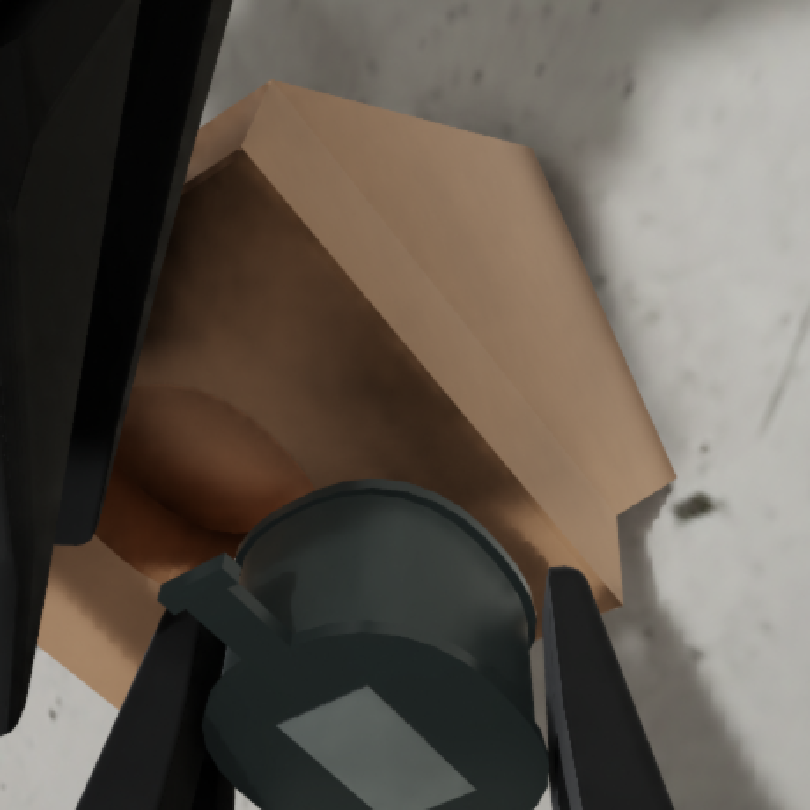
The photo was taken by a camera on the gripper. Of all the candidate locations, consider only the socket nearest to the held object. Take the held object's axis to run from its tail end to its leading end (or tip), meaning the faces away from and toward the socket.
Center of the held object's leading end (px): (387, 598)
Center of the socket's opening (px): (191, 498)
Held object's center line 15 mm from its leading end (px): (381, 711)
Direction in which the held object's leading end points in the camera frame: [-0.02, -0.60, 0.80]
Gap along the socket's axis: 17.8 mm
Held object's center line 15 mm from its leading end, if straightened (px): (371, 712)
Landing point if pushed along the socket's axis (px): (402, 487)
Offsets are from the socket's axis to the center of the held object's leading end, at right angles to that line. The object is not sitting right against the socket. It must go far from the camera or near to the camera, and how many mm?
Far from the camera, by 9.4 mm.
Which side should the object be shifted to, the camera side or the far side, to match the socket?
The far side, 9.4 mm.
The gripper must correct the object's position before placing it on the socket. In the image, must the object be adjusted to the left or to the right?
To the left
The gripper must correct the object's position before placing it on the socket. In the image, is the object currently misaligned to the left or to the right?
To the right
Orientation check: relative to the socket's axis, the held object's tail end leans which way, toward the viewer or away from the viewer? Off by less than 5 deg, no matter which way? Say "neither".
neither
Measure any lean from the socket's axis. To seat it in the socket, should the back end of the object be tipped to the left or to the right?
left
